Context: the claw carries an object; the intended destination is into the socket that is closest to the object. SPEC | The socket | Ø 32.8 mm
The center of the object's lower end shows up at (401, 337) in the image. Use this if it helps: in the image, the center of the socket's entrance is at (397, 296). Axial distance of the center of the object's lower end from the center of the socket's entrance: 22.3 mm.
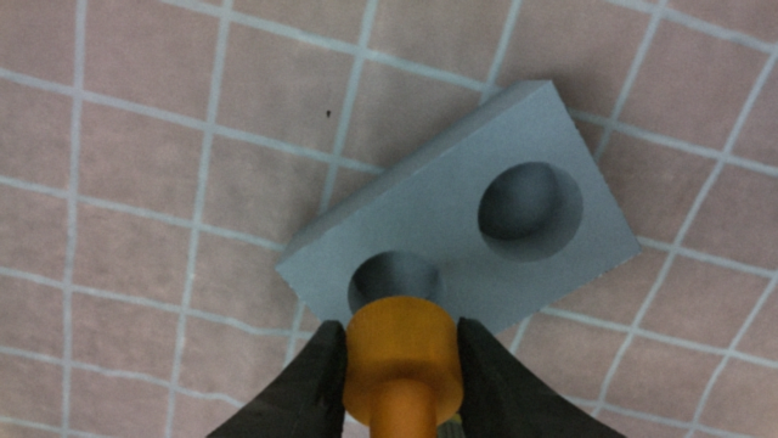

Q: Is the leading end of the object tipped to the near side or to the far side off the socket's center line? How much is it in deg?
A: near side, 13°
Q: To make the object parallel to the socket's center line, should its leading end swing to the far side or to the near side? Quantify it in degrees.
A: far side, 13°
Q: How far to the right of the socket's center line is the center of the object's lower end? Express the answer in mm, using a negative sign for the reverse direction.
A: 0.5
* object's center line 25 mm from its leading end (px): (403, 421)
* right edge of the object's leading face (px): (457, 334)
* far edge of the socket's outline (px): (399, 338)
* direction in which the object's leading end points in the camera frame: [0.00, -0.52, 0.85]
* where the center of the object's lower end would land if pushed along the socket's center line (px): (398, 297)
